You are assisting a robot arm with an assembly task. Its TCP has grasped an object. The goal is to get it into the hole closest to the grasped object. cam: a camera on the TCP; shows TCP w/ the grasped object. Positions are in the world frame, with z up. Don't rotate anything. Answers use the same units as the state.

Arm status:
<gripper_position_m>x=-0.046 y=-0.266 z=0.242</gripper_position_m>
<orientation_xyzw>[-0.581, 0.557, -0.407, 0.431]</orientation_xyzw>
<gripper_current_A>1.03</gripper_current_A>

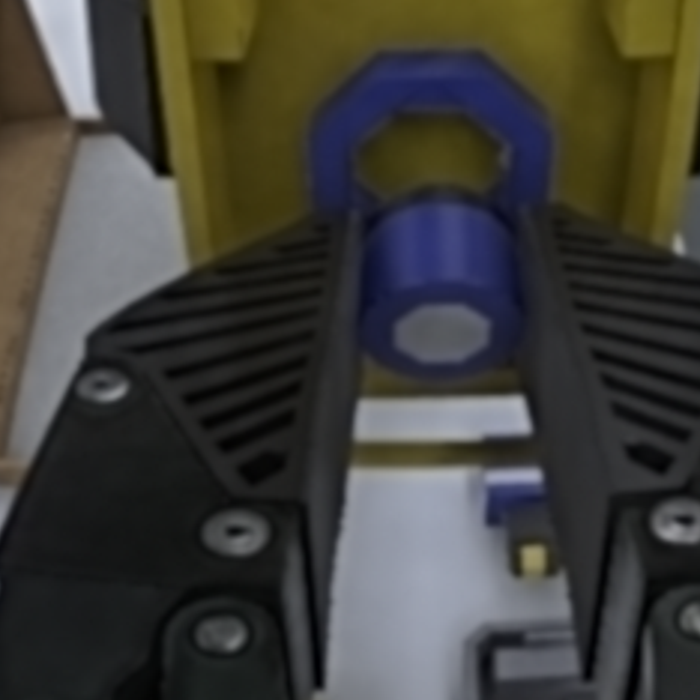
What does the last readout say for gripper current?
1.03 A

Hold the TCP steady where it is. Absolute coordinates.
x=-0.046 y=-0.266 z=0.242
